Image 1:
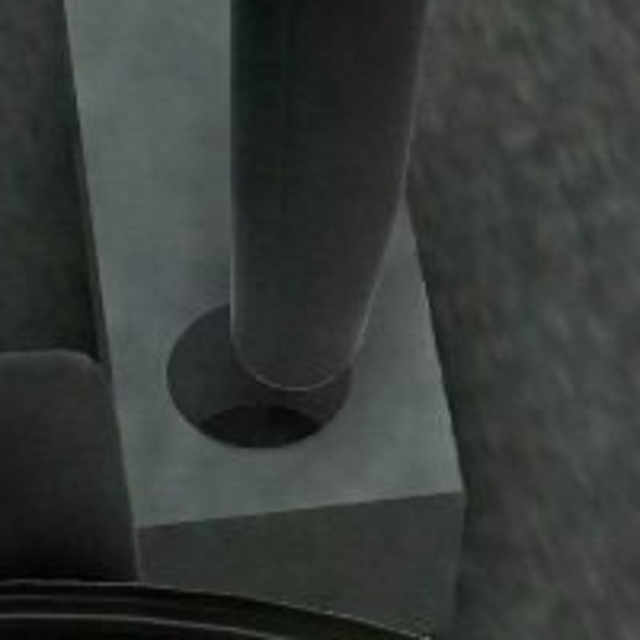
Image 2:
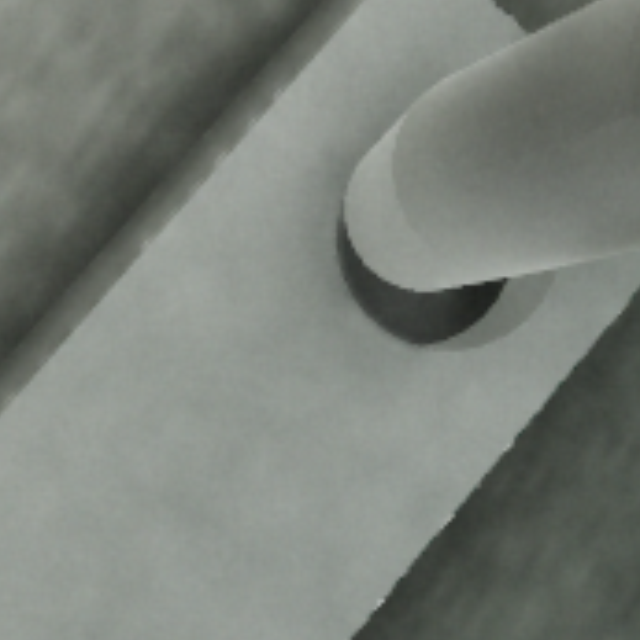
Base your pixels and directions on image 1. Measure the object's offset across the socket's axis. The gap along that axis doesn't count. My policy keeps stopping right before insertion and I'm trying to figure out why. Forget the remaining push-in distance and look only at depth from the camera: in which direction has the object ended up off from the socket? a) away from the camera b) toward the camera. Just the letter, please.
a
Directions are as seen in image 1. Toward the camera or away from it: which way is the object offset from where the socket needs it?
Away
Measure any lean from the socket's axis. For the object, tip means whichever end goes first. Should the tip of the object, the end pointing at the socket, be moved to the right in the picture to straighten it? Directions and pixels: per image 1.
Yes
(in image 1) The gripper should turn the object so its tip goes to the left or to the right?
So the tip goes to the right.
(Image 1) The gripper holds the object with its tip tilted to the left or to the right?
The tip is tilted to the left.
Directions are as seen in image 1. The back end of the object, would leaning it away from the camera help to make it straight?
Yes
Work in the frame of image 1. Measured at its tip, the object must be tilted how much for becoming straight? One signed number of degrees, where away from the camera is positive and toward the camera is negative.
-6°
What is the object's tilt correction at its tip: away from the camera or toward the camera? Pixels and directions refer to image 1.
The tip needs 6° toward the camera.
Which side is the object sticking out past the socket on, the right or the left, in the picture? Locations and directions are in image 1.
right
